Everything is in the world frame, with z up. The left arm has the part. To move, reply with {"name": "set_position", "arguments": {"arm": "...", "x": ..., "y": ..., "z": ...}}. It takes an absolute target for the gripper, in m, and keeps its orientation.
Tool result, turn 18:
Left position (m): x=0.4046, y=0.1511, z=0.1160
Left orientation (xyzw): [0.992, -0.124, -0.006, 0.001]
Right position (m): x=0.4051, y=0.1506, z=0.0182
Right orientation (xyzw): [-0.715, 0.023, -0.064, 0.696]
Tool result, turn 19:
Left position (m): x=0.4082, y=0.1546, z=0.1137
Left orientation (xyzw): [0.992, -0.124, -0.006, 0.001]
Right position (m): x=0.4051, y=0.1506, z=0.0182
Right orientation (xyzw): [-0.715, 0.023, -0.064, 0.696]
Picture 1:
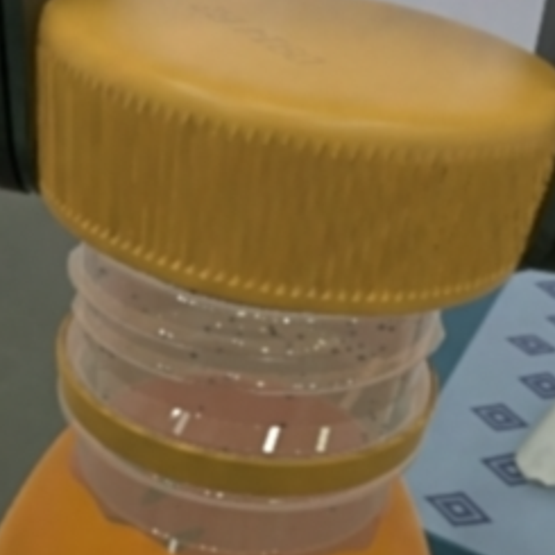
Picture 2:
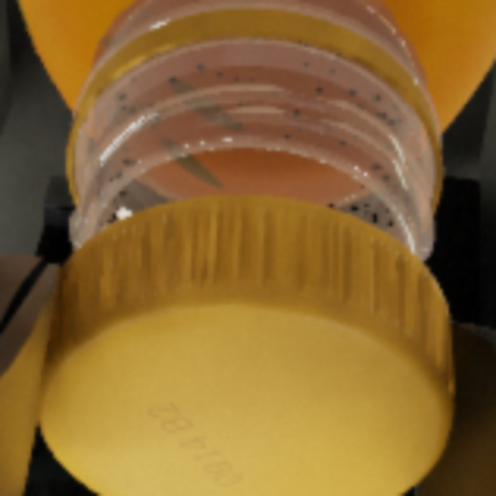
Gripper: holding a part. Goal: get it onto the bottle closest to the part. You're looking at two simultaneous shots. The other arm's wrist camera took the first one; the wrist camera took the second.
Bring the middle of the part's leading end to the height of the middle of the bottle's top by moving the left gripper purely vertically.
{"name": "set_position", "arguments": {"arm": "left", "x": 0.4082, "y": 0.1546, "z": 0.1091}}

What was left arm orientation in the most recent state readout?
[0.992, -0.124, -0.006, 0.001]

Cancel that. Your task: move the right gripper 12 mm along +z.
{"name": "set_position", "arguments": {"arm": "right", "x": 0.4051, "y": 0.1506, "z": 0.0302}}
